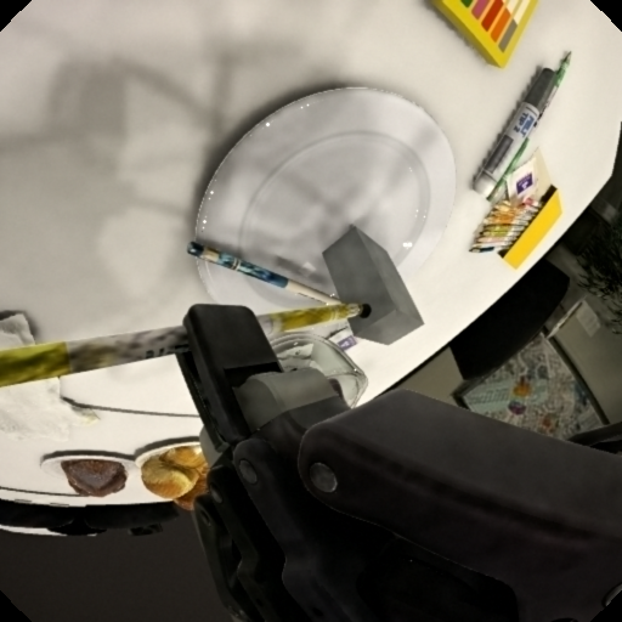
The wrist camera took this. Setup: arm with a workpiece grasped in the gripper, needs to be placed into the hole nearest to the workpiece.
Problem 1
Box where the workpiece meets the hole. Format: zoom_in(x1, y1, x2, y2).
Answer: zoom_in(270, 230, 400, 360)
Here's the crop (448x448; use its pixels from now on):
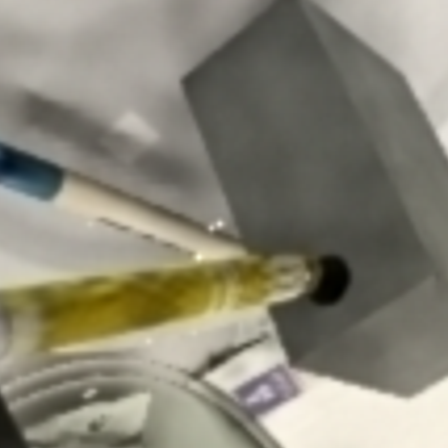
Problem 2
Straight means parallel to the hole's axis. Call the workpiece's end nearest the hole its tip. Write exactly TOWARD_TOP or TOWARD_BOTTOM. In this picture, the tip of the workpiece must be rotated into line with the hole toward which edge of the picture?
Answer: TOWARD_BOTTOM
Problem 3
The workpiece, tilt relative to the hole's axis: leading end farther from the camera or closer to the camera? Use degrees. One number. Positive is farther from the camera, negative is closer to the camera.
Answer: 13
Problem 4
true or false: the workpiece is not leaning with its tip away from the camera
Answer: false
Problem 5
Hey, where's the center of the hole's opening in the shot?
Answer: (327, 280)
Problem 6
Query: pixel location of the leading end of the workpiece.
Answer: (303, 271)
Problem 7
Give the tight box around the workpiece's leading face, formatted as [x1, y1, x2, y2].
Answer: [284, 249, 323, 292]
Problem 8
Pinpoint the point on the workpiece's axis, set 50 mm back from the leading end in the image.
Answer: (116, 304)
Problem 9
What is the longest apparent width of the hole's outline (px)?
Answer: 53 px
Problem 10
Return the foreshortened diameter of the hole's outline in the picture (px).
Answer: 44 px
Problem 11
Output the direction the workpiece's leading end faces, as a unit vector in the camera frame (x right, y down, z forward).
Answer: [0.57, -0.08, 0.82]
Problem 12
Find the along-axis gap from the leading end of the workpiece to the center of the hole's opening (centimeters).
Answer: 0.76 cm
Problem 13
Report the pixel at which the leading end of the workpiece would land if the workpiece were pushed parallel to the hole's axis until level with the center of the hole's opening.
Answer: (328, 281)
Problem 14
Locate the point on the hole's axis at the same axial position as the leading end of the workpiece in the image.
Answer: (302, 270)
